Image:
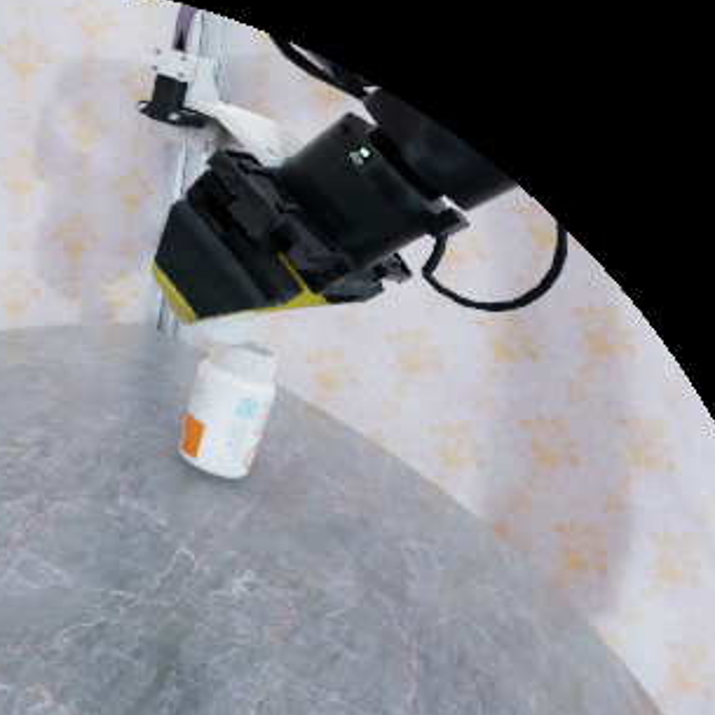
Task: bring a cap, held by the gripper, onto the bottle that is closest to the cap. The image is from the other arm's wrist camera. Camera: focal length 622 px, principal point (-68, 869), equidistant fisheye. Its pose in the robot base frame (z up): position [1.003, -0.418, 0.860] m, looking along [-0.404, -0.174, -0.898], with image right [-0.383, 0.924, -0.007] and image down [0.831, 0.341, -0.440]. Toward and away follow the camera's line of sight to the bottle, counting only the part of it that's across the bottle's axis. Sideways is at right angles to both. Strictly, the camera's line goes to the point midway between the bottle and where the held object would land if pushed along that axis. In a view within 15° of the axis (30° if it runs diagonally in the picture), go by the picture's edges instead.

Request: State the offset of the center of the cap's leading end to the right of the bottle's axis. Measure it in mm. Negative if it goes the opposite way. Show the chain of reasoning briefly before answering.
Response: Leading end at (209, 320), bottle at (247, 344)
Gap along the axis ≈ 8.6 mm
Pushed straight on, it lands at (206, 334)
Its miss has a component of 41.7 px left
Scale that way ≈ 1.91 px/mm
Offset = 41.7 / 1.91 = 21.8 mm
Answer: -21.8
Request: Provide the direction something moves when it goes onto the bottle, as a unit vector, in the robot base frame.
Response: [0.00, 0.00, -1.00]
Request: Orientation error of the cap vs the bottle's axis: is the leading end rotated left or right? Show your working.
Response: Leading end at (209, 320)
10 mm back along its center line: (217, 307)
If it were straight, that would be at (213, 304)
The difference has a component of 4.5 px right
At about 1.99 px/mm, that's 4.5 / 1.99 = 2.3 mm
Its upper end leans asin(2.3 / 10) = 13° that way, so its leading end points left
Answer: Left
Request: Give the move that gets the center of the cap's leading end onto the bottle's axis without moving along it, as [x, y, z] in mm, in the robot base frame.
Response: [-8.2, 22.0, 0.0]
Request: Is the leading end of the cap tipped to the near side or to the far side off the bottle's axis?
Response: Far side
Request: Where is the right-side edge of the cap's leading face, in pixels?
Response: (246, 339)
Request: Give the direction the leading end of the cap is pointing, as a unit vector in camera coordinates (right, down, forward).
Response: [-0.09, 0.11, 0.99]
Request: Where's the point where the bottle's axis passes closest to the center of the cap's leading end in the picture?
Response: (250, 331)
